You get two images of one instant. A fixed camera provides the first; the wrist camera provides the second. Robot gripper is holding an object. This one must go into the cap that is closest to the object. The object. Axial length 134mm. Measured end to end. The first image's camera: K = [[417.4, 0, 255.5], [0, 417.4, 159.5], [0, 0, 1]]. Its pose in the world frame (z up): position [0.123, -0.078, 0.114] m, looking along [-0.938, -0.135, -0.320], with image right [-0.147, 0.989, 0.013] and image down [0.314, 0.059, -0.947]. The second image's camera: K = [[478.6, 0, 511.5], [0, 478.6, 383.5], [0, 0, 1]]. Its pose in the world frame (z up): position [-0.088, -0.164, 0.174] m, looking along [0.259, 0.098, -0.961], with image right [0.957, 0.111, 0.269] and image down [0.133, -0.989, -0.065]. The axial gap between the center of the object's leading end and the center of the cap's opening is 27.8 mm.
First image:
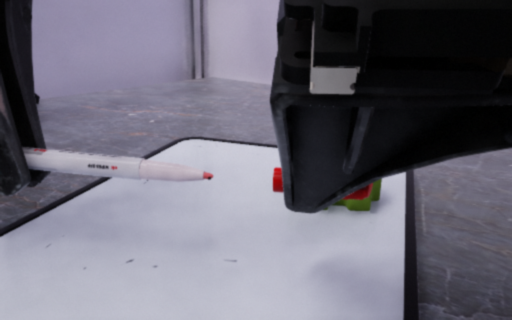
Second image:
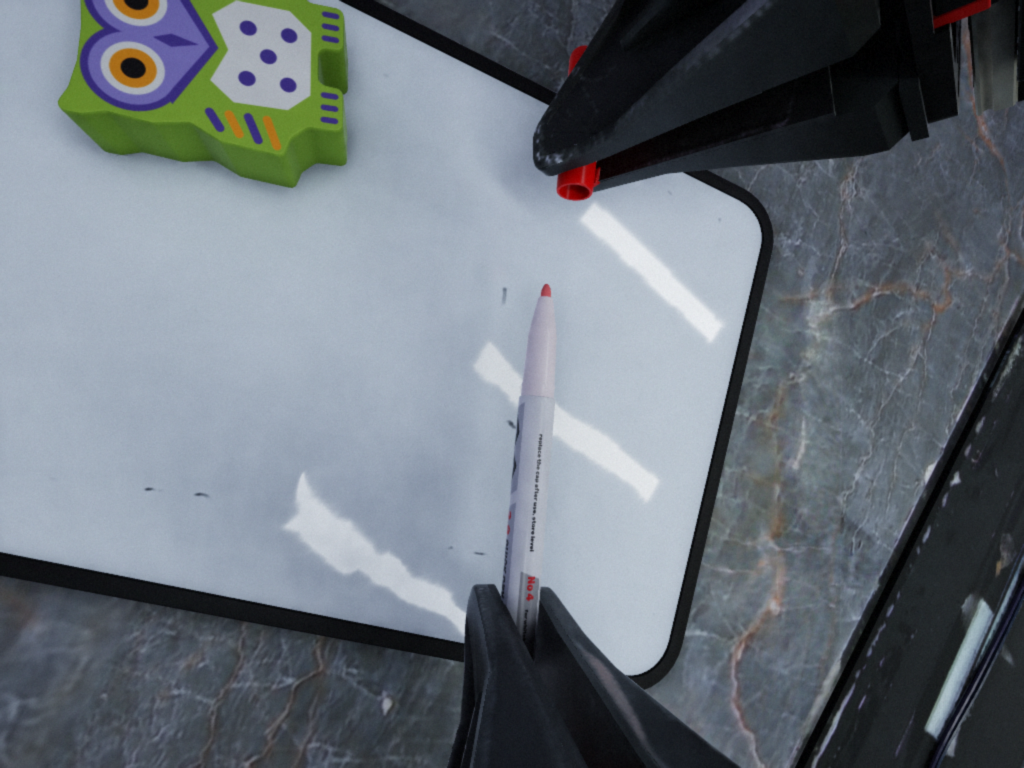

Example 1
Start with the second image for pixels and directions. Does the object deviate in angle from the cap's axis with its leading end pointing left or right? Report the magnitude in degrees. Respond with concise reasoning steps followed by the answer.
Leading end at (546, 284)
50 mm back along its center line: (531, 460)
If it were straight, that would be at (527, 460)
The difference has a component of 5.1 px right
At about 3.65 px/mm, that's 5.1 / 3.65 = 1.4 mm
Its back end leans asin(1.4 / 50) = 2° that way, so its leading end points left
Final answer: 2° left

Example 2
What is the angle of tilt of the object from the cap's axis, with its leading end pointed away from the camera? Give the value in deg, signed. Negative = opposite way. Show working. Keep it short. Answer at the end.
If it were straight, the object would be seen about 73° from end-on
It's seen about 70° from end-on
Its back end leans 73 - 70 = 3° closer to the camera, so its leading end points farther from the camera
Final answer: 3

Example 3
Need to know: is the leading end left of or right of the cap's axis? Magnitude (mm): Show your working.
Leading end at (546, 284), cap at (574, 192)
Gap along the axis ≈ 27.8 mm
Pushed straight in, it lands at (557, 191)
Its miss has a component of 17.1 px left
Scale that way ≈ 3.46 px/mm
Offset = 17.1 / 3.46 = 4.9 mm
Final answer: 4.9 mm left
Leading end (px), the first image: (213, 176)
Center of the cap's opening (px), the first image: (274, 179)
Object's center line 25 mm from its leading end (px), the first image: (159, 171)
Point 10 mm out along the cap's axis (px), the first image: (250, 178)
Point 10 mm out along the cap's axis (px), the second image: (570, 225)
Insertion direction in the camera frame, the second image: [0.12, -0.99, 0.08]
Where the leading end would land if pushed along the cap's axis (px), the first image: (275, 179)
